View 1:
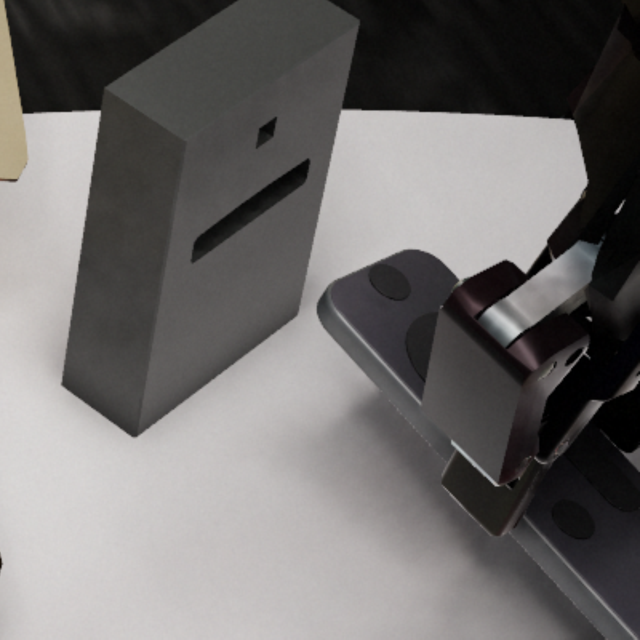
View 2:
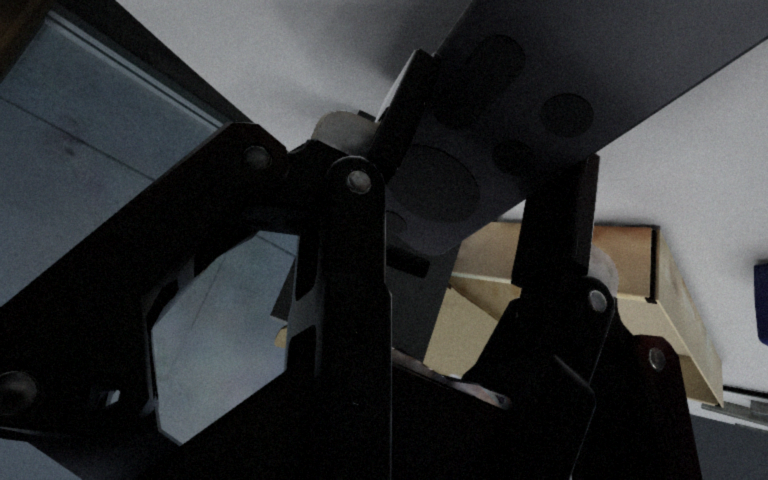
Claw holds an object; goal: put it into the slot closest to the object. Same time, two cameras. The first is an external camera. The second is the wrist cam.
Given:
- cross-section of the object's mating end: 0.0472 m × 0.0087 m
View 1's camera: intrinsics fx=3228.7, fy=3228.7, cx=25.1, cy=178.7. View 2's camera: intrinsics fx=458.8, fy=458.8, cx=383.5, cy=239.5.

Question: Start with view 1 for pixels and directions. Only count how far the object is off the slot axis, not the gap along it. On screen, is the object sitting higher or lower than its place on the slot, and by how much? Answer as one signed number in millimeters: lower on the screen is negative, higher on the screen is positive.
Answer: +2.5 mm
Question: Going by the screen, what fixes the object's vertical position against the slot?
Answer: Bring it lower
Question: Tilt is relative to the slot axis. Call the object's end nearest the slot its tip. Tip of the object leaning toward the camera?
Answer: Yes
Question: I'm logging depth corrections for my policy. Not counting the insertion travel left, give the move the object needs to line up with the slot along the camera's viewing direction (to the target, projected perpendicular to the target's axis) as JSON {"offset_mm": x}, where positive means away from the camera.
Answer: {"offset_mm": -6.5}
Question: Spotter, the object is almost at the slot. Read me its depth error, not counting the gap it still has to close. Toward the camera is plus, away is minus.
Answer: -6.5 mm
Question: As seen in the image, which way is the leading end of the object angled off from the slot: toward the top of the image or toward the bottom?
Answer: top
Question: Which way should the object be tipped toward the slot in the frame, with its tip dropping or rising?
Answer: dropping
